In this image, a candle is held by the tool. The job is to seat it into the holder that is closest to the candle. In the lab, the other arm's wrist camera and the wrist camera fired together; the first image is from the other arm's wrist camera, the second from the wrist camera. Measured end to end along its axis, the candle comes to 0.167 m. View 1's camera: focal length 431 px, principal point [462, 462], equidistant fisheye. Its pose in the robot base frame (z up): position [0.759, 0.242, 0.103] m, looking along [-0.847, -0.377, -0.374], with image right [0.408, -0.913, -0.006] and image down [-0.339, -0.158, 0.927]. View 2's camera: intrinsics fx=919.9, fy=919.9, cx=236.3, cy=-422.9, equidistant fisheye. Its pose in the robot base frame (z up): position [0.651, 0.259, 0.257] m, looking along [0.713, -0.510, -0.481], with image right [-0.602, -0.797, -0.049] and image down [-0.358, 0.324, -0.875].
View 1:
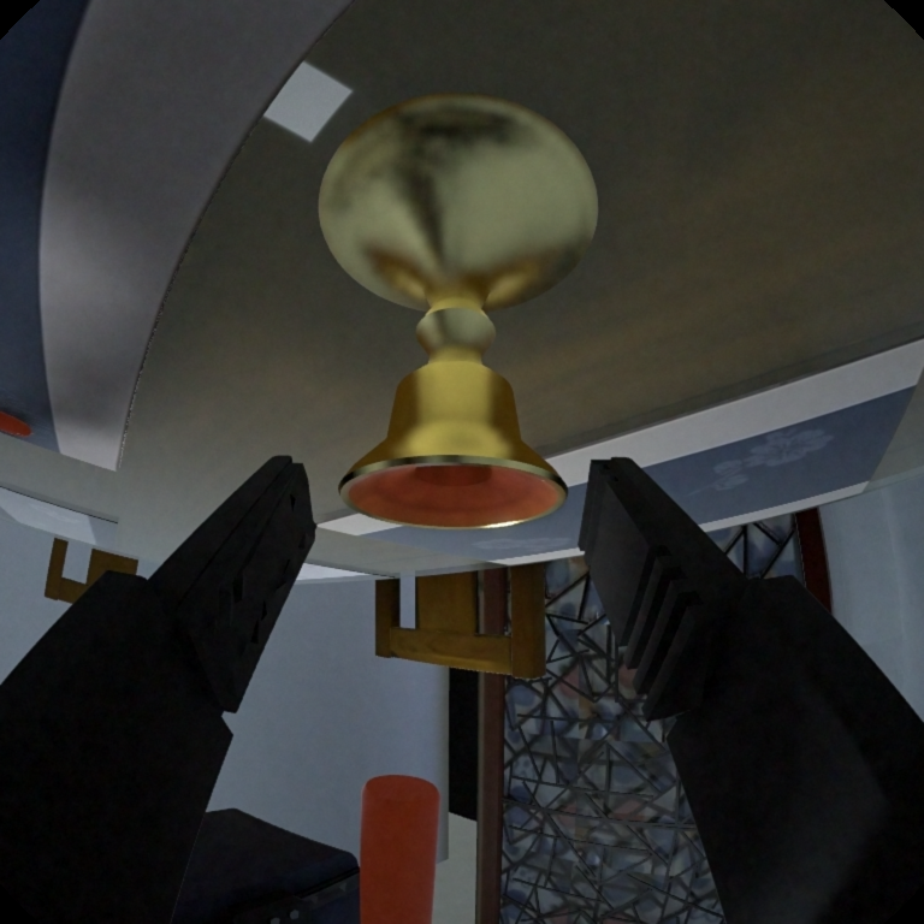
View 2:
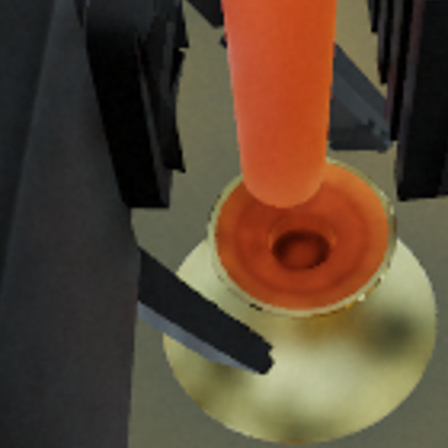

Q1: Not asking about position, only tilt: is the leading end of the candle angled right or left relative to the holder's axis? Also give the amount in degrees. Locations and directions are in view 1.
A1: right, 3.1°

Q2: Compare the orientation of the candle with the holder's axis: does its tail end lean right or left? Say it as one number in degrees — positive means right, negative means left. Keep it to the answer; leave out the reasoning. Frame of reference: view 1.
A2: -3.1

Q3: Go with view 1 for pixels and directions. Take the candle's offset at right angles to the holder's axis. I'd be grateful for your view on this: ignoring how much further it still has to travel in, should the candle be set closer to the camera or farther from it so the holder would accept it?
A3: closer

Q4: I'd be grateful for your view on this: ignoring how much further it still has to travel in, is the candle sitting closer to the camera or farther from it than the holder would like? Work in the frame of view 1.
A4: farther
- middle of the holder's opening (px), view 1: [453, 504]
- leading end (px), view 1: [401, 787]
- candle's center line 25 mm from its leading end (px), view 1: [396, 908]
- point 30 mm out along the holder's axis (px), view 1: [451, 703]
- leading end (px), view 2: [283, 173]
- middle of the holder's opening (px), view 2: [301, 232]
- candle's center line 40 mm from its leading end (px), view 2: [280, 49]
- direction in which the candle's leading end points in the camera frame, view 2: [0.05, 0.84, 0.54]
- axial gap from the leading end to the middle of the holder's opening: 43.9 mm
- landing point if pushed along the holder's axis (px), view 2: [285, 264]
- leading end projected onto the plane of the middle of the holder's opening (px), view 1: [406, 504]
